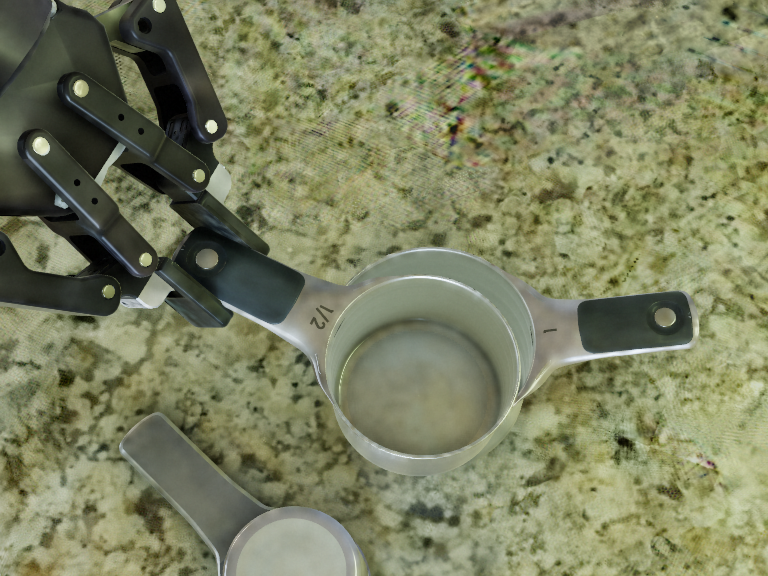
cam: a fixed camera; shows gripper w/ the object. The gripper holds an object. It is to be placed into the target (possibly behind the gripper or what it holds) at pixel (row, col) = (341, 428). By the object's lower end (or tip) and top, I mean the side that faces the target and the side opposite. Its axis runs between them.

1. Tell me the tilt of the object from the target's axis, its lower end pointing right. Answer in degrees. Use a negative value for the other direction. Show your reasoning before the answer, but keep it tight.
Lower end at [417, 396]
30 mm back along its center line: [421, 368]
If it were straight, that would be at [413, 364]
The difference has a component of 8.0 px right
At about 2.7 px/mm, that's 8.0 / 2.7 = 3.0 mm
Its top leans asin(3.0 / 30) = 6° that way, so its lower end points left
Answer: -6
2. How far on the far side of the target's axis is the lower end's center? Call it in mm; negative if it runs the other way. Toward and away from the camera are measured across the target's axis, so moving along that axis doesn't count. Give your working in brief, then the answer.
Lower end at [417, 396], target at [428, 341]
Gap along the axis ≈ 6.4 mm
Pushed straight in, it lands at [418, 402]
Its miss has a component of 58.9 px towards the camera
Scale that way ≈ 2.31 px/mm
Offset = 58.9 / 2.31 = 25.5 mm
Answer: -25.5
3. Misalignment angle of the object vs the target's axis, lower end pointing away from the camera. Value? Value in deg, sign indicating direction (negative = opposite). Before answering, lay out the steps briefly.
If it were straight, the object would be seen about 23° from end-on
It's seen about 20° from end-on
Its top leans 23 - 20 = 3° towards the camera, so its lower end points away from the camera
Answer: 3
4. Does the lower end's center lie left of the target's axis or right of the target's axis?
Left
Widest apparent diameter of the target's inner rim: 209 px
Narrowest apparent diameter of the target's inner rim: 189 px
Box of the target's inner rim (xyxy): [325, 249, 533, 439]
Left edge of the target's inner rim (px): [324, 354]
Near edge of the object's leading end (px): [426, 476]
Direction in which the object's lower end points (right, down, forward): [-0.03, 0.41, 0.91]
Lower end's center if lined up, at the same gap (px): [428, 334]
